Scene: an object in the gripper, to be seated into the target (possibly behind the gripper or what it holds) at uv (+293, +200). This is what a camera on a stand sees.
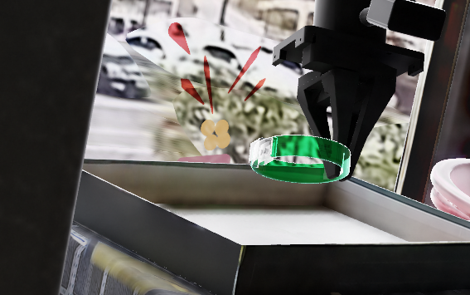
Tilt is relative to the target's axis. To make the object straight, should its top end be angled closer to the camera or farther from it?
It should be angled closer to the camera.
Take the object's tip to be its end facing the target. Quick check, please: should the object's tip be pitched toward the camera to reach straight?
No
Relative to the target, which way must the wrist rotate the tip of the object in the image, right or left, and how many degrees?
Left, 7 degrees
